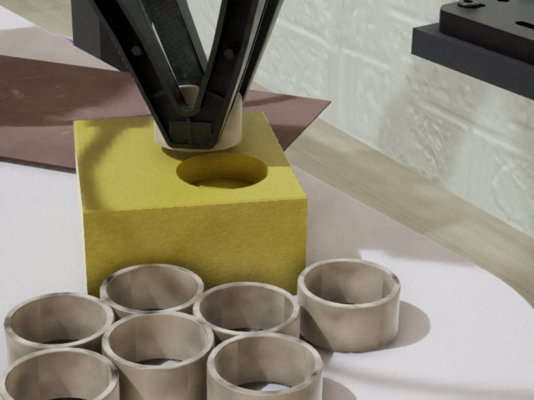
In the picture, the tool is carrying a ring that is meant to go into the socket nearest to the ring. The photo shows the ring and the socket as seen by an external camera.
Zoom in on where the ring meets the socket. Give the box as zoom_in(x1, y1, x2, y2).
zoom_in(70, 40, 310, 280)
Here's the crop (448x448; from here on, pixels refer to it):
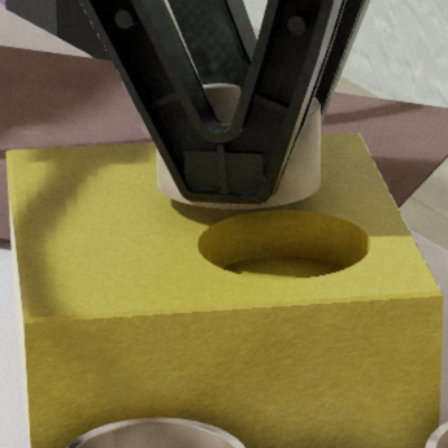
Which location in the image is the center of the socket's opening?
(284, 243)
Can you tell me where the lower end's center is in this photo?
(238, 184)
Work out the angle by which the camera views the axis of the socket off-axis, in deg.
66.6°
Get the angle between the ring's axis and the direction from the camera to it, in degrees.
72.5°
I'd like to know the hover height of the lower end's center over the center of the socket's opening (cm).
0.29 cm
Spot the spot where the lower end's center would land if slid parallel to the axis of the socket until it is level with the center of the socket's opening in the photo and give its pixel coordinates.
(239, 201)
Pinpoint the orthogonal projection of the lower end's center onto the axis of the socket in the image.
(284, 225)
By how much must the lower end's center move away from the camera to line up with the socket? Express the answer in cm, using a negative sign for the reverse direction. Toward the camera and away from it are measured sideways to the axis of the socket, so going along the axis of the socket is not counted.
-1.69
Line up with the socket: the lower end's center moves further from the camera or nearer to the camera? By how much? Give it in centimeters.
nearer, 1.69 cm
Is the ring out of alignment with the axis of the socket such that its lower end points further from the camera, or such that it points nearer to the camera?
nearer
